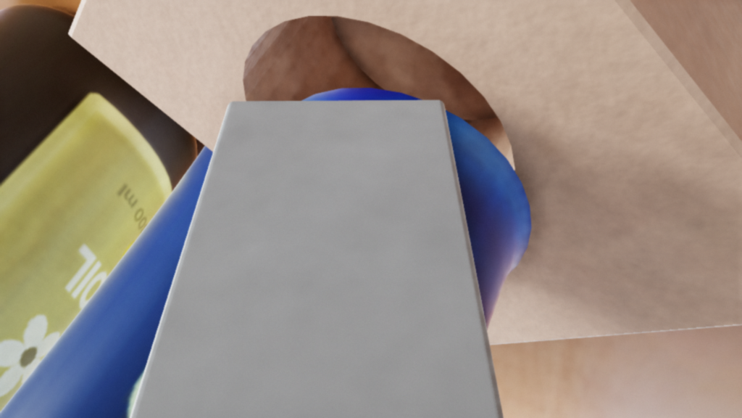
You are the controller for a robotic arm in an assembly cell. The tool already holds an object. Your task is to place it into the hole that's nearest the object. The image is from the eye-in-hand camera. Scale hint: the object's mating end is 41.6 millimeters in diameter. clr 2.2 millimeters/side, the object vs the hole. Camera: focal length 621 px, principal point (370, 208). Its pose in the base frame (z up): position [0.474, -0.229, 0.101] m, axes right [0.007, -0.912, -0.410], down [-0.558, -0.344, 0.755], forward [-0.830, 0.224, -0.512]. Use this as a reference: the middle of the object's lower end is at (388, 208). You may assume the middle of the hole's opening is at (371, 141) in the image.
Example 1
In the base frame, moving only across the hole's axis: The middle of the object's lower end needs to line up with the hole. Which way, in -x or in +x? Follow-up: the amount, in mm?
+x, 1 mm
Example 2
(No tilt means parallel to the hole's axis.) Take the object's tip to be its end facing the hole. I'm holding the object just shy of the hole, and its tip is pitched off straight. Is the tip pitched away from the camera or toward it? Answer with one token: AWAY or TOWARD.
AWAY
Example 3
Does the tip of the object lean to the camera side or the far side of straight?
It leans to the far side, by 11.0°.
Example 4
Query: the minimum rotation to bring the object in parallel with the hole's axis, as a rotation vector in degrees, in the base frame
[-5, -10, 0]
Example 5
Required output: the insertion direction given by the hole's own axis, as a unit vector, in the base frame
[0.00, 0.00, -1.00]
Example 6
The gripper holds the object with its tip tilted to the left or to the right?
The tip is tilted to the left.
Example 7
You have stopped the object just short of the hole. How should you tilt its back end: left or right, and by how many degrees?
Left, 2.0°
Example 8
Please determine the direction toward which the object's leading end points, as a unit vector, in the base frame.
[-0.17, 0.09, -0.98]
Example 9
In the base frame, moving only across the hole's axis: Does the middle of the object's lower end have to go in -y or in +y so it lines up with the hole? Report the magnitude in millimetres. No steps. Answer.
+y, 7 mm
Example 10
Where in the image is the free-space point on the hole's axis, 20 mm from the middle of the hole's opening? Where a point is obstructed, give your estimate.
(313, 239)
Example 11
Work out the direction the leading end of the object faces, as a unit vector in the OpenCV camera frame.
[0.32, -0.67, 0.67]
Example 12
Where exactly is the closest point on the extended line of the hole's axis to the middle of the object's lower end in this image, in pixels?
(344, 186)
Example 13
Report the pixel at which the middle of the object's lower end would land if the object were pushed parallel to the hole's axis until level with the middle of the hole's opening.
(413, 161)
